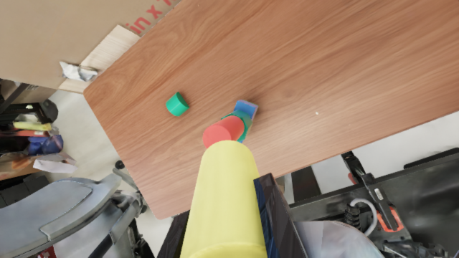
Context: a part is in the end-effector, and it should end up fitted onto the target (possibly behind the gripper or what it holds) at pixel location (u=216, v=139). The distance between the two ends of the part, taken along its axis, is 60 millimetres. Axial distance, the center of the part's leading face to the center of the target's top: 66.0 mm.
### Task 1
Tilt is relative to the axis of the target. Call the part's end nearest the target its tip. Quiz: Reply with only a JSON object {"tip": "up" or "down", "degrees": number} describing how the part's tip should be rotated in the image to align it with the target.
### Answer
{"tip": "down", "degrees": 6.5}
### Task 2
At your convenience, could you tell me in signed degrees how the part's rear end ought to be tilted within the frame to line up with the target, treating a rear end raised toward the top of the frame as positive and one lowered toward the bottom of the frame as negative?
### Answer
+6.5°
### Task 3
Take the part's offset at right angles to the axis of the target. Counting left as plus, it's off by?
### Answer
-31 mm
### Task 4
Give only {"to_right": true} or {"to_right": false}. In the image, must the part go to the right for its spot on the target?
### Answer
{"to_right": false}
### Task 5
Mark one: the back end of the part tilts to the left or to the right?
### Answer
right
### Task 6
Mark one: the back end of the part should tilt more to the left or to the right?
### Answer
left
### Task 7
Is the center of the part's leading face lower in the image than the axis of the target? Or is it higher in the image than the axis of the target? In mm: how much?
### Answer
higher, 7 mm
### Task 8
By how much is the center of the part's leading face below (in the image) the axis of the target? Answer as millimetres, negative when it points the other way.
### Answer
-7
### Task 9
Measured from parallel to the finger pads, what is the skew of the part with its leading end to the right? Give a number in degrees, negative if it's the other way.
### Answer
-0.3
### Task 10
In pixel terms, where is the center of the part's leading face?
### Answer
x=227, y=164
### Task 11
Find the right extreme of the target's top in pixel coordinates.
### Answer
x=231, y=141
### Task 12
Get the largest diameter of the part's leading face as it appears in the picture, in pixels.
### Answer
53 px
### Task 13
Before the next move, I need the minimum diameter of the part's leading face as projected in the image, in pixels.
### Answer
46 px
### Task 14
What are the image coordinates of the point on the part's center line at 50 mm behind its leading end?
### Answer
x=232, y=248
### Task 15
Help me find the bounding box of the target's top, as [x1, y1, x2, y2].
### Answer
[202, 124, 231, 154]
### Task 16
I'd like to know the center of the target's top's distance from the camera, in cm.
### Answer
17.5 cm
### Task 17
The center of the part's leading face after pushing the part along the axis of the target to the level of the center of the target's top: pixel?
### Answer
x=248, y=135
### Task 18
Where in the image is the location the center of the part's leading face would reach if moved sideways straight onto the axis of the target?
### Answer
x=179, y=168
